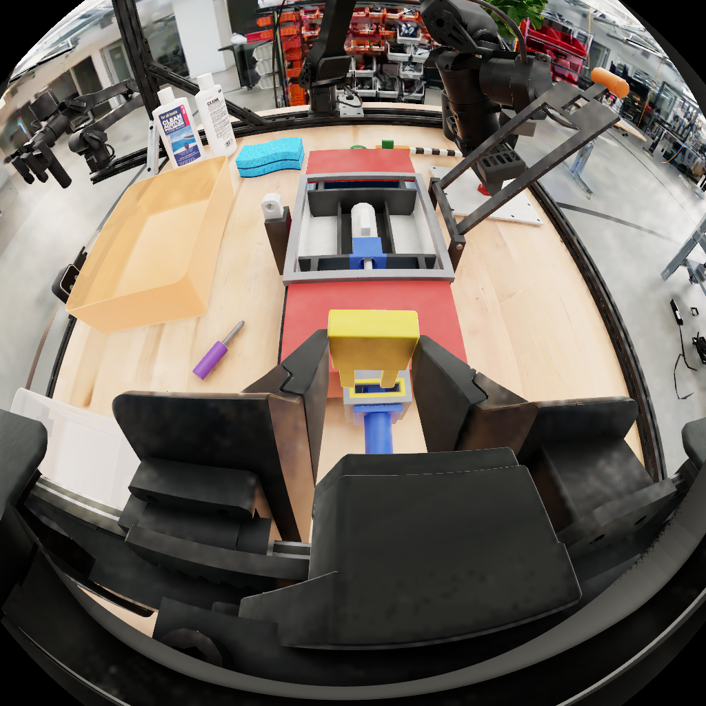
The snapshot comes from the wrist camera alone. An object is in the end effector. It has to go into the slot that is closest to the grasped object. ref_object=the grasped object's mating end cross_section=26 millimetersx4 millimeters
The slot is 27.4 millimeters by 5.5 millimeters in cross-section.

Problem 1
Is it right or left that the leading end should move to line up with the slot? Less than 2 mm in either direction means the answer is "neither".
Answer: right
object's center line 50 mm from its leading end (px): (372, 338)
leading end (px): (367, 386)
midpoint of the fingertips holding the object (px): (370, 345)

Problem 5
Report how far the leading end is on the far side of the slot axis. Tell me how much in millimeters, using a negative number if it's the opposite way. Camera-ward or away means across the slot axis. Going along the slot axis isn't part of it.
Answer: -11.1
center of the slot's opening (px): (377, 387)
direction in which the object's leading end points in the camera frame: [0.01, 0.44, 0.90]

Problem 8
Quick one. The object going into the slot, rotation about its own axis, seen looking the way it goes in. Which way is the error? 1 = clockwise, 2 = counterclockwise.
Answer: 1

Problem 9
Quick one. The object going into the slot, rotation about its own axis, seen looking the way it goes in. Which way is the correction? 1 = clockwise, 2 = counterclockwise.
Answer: 2
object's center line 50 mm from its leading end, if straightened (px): (371, 337)
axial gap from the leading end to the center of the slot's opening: 30.1 mm
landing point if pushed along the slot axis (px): (365, 403)

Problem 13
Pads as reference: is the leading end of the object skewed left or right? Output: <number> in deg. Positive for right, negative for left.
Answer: 1.4
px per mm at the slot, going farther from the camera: 1.5
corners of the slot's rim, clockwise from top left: (354, 383), (400, 381), (401, 392), (354, 393)
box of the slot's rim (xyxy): [354, 381, 401, 393]
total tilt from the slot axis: 0.5°
